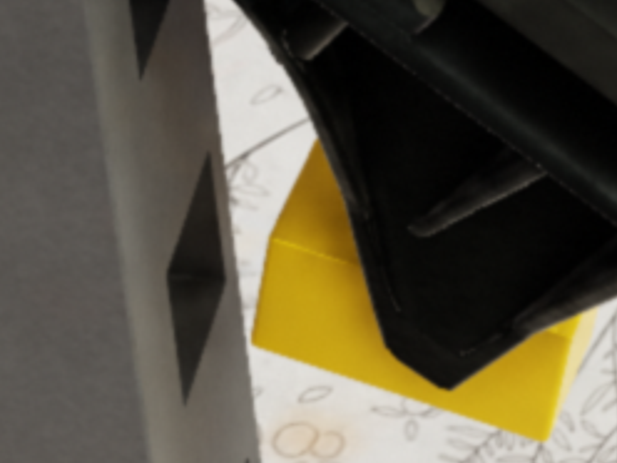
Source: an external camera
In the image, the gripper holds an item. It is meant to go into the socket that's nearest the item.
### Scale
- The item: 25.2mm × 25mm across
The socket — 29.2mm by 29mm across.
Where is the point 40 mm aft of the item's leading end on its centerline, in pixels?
[523, 318]
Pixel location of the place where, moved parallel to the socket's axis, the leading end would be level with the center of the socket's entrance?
[205, 231]
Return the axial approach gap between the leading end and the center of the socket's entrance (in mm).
12.4 mm
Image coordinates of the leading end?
[282, 239]
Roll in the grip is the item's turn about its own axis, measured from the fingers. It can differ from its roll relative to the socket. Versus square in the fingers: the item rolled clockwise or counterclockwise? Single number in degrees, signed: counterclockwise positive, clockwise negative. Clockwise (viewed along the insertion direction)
-1
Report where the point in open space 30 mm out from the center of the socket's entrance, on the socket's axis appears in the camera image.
[382, 296]
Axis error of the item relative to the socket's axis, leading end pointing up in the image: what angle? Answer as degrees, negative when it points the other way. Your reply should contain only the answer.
+13
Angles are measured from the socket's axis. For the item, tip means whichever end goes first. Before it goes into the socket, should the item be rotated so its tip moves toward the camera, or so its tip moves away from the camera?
It should be rotated so its tip moves away from the camera.
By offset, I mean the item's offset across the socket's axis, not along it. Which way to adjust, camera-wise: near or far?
Near.
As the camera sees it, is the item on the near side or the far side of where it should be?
the far side
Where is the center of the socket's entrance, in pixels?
[196, 278]
